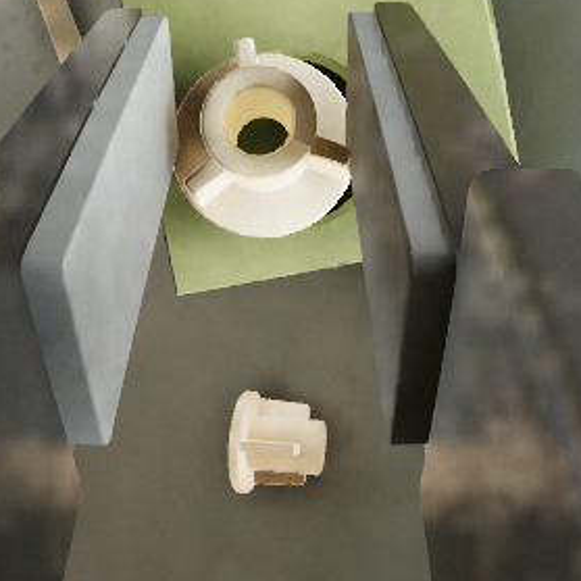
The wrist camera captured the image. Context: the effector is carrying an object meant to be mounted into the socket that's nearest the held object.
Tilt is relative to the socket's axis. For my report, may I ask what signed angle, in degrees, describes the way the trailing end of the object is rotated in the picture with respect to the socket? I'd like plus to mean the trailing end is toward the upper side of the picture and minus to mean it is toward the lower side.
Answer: +8°
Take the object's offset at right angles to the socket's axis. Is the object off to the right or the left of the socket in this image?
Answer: The left
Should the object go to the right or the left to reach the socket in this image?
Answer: The right
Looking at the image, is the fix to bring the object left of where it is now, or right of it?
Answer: The fix is to bring it right.
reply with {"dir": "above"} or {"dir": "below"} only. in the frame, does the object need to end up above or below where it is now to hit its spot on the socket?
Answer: {"dir": "above"}
